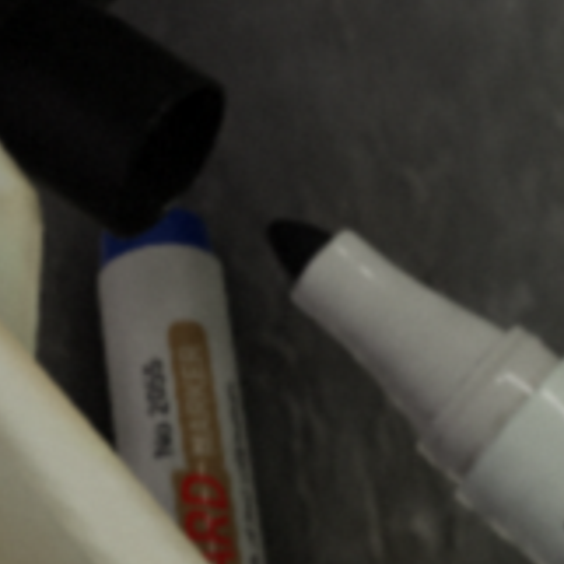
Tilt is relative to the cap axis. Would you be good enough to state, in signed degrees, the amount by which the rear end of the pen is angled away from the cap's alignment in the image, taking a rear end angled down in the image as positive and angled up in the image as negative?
+6°
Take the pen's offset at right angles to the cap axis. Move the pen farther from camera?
No
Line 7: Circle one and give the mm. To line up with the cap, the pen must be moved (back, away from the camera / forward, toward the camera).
Forward, toward the camera, 3 mm
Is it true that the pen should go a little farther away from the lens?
No
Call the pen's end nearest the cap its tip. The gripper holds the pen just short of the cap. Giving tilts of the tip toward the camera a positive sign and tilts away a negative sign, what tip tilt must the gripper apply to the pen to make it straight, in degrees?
-7°
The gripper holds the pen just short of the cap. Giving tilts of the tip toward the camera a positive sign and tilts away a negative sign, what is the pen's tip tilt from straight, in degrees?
+7°
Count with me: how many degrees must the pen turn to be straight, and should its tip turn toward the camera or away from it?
7 degrees, away from the camera.
